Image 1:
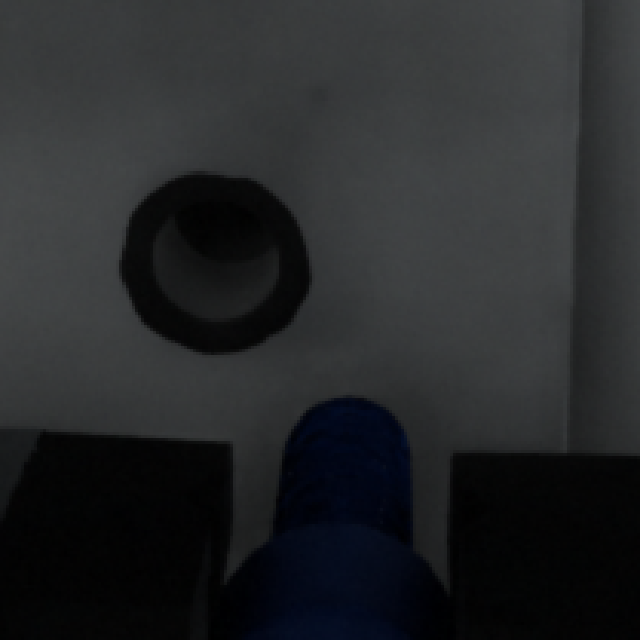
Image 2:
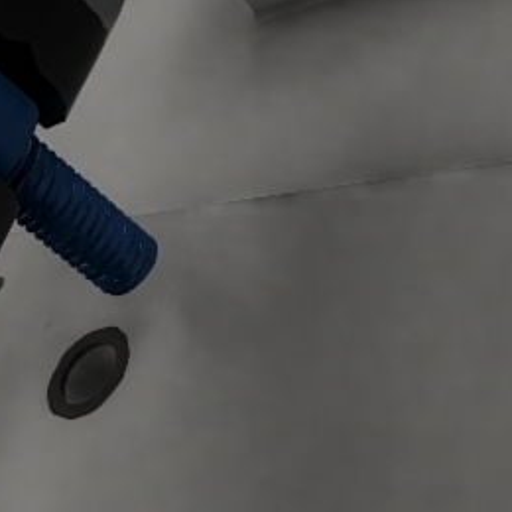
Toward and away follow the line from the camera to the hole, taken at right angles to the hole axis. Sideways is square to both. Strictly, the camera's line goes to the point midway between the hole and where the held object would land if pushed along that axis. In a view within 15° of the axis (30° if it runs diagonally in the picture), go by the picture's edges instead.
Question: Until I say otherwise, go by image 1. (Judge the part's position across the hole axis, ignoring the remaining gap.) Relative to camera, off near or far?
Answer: Far
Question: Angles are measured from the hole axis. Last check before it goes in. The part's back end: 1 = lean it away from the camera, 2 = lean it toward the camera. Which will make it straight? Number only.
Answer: 1
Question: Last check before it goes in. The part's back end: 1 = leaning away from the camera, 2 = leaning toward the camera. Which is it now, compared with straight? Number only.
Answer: 2
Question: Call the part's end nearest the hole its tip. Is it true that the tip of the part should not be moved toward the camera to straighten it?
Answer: No
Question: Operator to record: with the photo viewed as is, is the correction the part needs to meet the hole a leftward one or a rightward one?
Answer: Leftward
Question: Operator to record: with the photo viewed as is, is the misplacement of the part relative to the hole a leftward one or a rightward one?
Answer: Rightward
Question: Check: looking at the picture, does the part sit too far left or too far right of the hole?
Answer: Too far right
